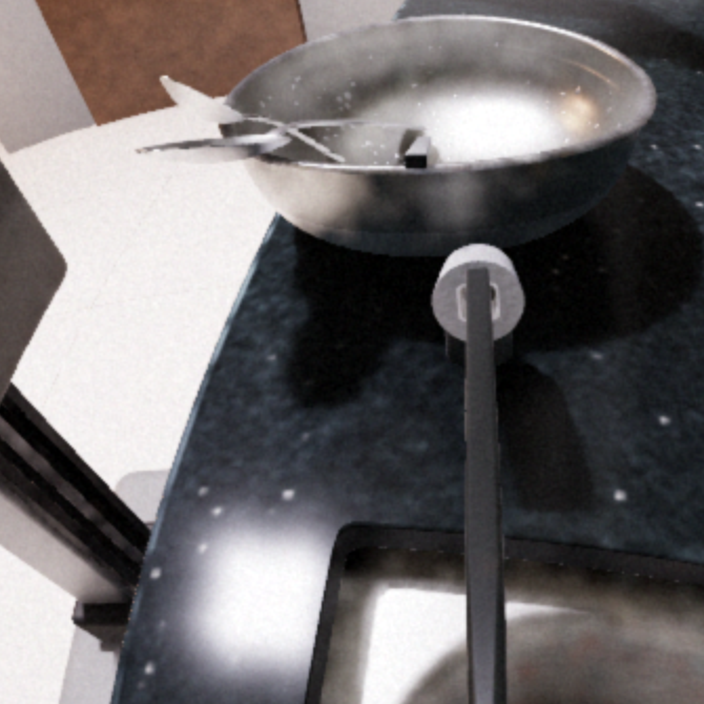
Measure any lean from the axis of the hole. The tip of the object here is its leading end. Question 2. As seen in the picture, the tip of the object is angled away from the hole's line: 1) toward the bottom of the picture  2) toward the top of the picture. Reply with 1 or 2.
2

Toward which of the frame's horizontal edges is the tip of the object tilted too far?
Toward the top edge

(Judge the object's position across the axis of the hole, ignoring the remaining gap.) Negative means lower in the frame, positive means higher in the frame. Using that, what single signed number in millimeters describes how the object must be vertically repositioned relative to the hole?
-9 mm

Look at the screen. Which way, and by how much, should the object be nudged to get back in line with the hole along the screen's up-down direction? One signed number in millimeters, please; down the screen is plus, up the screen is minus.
+9 mm
